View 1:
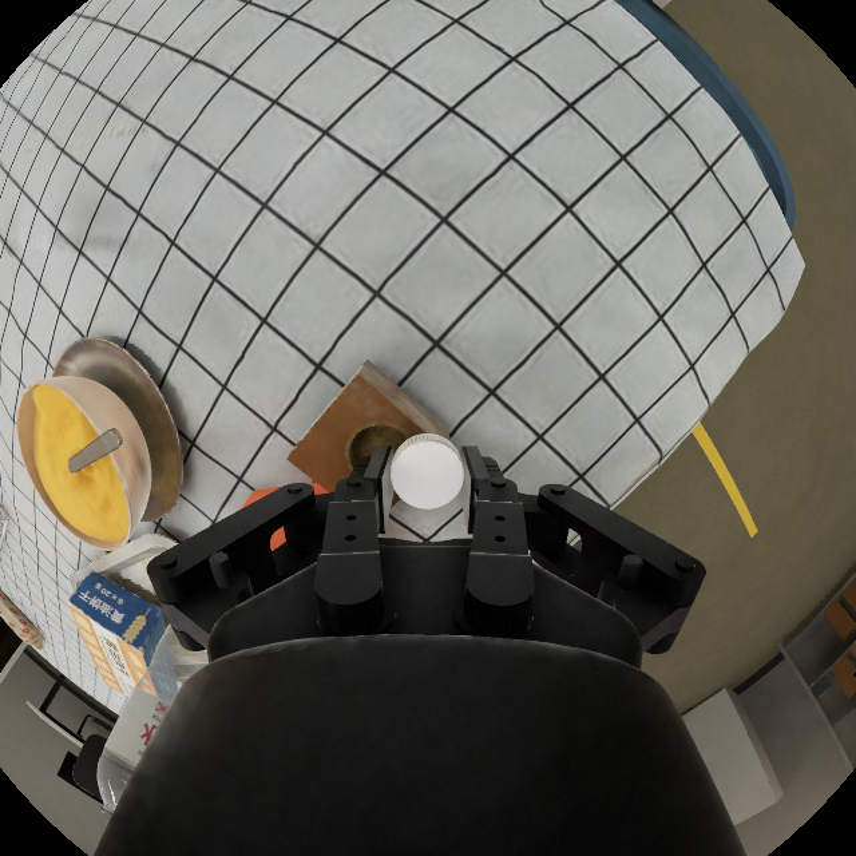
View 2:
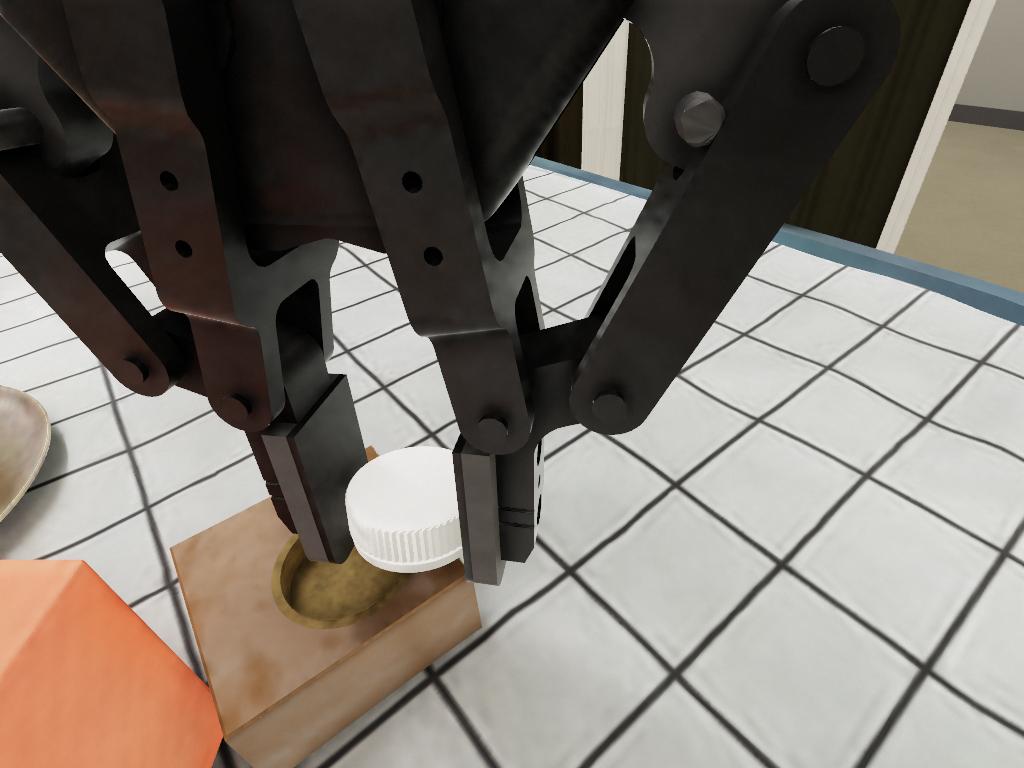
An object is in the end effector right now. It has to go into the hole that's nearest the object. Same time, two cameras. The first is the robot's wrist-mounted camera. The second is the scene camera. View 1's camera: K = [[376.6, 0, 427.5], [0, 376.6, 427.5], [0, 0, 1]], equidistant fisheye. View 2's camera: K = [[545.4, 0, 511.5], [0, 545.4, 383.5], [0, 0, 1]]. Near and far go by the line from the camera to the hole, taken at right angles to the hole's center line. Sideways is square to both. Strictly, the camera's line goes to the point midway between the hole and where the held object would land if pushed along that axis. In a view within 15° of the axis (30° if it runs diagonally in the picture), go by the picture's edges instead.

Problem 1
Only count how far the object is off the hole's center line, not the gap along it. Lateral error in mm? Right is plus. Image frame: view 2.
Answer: 19 mm
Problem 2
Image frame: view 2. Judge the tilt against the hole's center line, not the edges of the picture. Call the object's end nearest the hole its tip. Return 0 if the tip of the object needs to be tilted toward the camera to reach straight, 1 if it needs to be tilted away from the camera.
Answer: 1
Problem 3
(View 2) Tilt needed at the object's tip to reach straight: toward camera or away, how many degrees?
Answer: Away, 9°
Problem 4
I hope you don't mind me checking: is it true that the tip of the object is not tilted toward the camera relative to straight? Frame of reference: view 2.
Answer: No
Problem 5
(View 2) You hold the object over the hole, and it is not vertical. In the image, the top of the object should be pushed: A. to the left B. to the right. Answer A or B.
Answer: A
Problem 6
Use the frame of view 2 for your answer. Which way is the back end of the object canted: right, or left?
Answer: It's canted right.
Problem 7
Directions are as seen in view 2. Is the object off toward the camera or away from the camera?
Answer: toward the camera
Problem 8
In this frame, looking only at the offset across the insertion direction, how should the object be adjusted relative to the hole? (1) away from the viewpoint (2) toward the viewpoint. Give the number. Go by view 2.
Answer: 1
